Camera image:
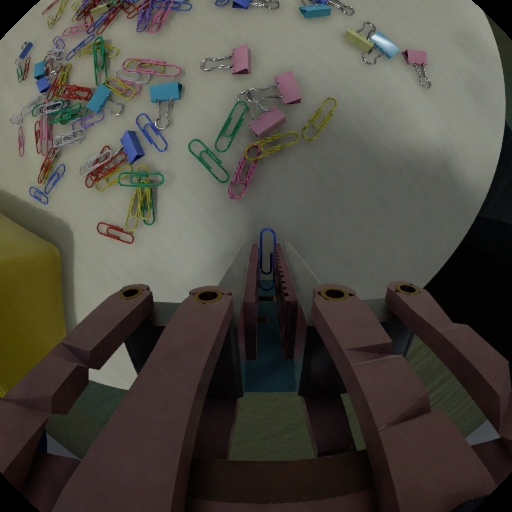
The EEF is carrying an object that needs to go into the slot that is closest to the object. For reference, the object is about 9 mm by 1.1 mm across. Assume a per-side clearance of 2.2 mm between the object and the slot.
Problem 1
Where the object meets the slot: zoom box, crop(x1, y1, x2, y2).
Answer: crop(200, 200, 310, 310)
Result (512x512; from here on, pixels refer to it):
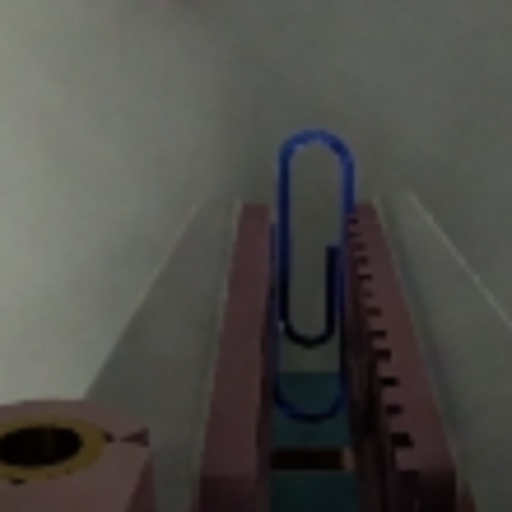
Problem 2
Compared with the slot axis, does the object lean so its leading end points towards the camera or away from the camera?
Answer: away
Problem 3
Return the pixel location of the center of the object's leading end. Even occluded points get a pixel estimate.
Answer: [308, 421]
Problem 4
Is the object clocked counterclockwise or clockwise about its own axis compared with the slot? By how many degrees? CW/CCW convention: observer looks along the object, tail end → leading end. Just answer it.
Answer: clockwise, 7°
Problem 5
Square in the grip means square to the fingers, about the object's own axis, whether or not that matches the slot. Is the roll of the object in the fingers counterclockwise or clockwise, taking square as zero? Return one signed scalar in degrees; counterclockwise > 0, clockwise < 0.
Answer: -8
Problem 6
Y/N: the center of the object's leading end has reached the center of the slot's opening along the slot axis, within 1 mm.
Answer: no
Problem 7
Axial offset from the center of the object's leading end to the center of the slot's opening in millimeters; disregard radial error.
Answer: 5 mm
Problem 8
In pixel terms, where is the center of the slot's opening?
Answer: [287, 458]
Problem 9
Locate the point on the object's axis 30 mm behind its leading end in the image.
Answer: [307, 164]
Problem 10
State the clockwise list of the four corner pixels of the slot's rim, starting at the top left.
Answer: [229, 447], [346, 447], [348, 469], [226, 469]
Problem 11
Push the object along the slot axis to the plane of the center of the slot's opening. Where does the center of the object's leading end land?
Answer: [308, 458]
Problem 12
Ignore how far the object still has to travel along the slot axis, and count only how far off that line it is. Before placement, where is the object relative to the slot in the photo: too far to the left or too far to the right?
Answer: It's too far to the right.
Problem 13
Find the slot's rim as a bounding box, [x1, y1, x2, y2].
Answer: [226, 447, 348, 469]
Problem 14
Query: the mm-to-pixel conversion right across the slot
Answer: 9.0
